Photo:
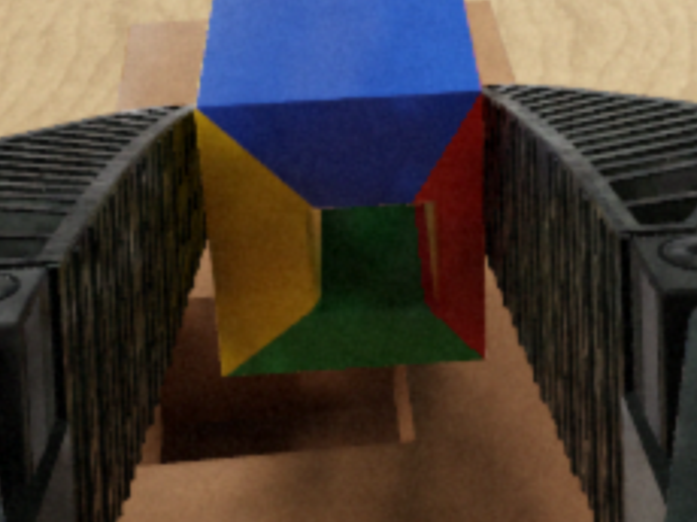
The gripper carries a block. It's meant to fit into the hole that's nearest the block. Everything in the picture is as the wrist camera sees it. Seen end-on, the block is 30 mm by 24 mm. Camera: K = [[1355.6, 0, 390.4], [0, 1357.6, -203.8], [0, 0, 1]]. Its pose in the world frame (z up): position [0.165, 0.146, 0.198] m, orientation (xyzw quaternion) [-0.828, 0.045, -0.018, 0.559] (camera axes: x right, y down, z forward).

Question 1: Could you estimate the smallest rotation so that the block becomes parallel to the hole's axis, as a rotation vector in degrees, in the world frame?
[1, 1, 0]
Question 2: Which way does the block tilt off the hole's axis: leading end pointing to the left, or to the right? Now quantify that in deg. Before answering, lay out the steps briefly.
Leading end at (352, 296)
30 mm back along its center line: (340, 84)
If it were straight, that would be at (344, 87)
The difference has a component of 3.7 px to the left
At about 8.82 px/mm, that's 3.7 / 8.82 = 0.4 mm
Its rear end leans asin(0.4 / 30) = 1° that way, so its leading end points to the right
=> 1° right
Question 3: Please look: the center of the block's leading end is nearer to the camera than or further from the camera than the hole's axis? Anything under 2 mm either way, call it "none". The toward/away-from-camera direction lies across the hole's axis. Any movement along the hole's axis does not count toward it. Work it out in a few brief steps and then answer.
Leading end at (352, 296), hole at (273, 366)
Gap along the axis ≈ 8.7 mm
Pushed straight in, it lands at (354, 351)
Its miss has a component of 8.2 px further from the camera
Scale that way ≈ 6.14 px/mm
Offset = 8.2 / 6.14 = 1.3 mm
=> none
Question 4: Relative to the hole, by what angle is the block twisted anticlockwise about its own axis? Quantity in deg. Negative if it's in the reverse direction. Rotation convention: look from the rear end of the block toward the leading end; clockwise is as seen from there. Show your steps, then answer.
Across its leading end, its midline runs from (229, 303) to (475, 288)
Matched to the hole, that would run from (228, 308) to (474, 284)
So it's rolled about 3° clockwise
=> -3
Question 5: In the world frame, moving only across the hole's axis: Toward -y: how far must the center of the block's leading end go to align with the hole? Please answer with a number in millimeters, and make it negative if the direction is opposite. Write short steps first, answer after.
Move to the right ≈ -10.1 mm, along [1.00, 0.00, 0.00]
Move further from the camera ≈ -1.3 mm, along [0.00, 1.00, 0.00]
y: -10.1 × 0.0 + -1.3 × 1.0 = -1.3 mm
=> 1.3
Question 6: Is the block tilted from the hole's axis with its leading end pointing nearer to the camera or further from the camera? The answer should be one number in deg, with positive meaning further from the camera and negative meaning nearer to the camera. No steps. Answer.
-1
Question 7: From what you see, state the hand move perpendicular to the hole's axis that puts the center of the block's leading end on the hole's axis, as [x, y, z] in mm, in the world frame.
[-10.1, -1.3, 0.0]
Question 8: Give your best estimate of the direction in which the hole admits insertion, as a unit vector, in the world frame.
[0.00, 0.00, -1.00]
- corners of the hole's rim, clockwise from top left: (148, 301), (393, 281), (415, 440), (132, 467)
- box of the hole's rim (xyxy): [132, 281, 415, 467]
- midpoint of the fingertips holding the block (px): (344, 135)
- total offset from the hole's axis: 10.2 mm
